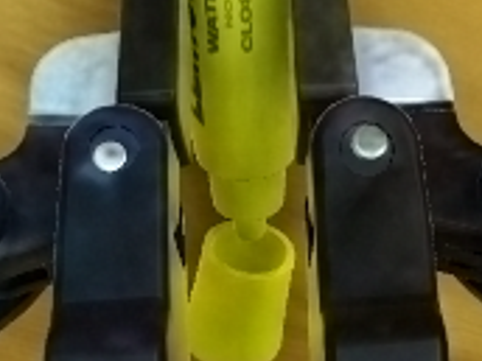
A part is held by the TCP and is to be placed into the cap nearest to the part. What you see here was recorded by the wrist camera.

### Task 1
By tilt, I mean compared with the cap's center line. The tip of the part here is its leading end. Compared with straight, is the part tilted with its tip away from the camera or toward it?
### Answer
It's tilted with its tip away from the camera.
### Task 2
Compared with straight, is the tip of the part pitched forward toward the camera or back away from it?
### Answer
The tip is pitched back away from the camera.
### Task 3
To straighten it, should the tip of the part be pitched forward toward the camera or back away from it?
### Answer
The tip should be pitched forward toward the camera.
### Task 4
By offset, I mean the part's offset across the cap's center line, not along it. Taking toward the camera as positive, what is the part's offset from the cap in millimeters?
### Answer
-1.8 mm
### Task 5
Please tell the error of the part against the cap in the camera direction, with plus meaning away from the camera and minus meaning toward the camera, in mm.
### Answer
+1.8 mm
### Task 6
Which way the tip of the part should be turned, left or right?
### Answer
It should be turned to the left.
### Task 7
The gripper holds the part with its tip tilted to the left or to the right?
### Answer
The tip is tilted to the right.
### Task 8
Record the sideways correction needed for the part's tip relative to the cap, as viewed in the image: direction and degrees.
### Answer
Left, 11°
